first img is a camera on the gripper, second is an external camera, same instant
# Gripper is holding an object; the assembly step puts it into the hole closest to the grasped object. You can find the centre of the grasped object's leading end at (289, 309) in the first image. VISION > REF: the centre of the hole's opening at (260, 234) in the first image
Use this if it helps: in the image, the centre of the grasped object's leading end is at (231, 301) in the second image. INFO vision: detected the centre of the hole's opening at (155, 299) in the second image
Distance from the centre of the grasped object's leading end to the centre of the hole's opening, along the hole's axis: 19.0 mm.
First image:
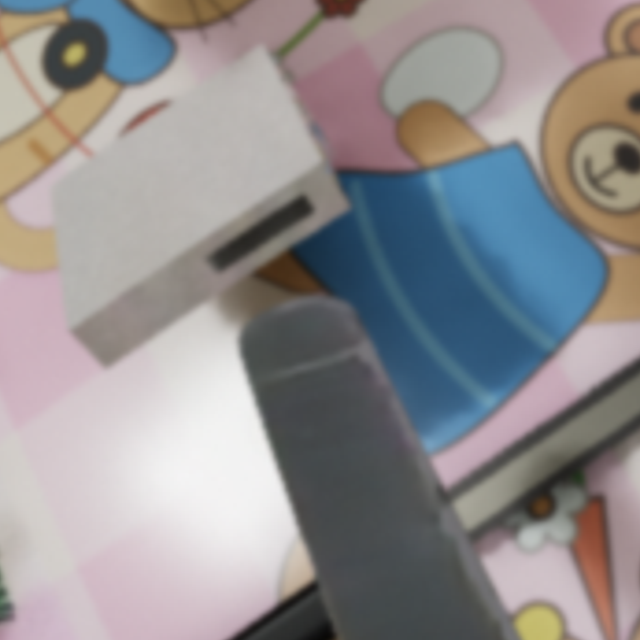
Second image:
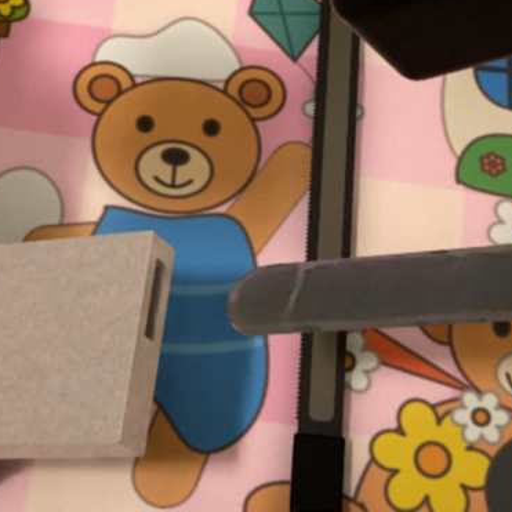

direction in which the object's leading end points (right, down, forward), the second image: [-0.89, 0.10, 0.45]
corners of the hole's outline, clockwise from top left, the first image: (204, 258), (304, 193), (316, 210), (217, 274)
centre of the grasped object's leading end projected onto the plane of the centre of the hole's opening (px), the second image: (160, 306)
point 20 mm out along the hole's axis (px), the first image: (286, 299)
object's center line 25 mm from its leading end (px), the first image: (328, 406)
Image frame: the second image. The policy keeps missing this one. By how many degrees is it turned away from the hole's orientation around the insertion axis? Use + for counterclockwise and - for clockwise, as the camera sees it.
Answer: -20°
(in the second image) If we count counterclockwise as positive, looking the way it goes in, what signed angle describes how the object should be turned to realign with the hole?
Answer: 20°
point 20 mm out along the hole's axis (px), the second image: (230, 294)
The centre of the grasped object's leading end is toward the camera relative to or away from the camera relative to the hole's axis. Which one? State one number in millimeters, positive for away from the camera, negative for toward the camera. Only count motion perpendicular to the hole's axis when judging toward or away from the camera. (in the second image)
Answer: 2.1
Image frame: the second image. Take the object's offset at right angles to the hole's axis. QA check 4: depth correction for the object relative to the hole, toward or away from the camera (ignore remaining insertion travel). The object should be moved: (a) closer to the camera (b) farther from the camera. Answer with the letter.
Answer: a
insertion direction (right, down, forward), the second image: [-0.89, 0.10, 0.44]
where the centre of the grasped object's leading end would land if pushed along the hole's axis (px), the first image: (264, 246)
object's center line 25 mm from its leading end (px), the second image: (329, 294)
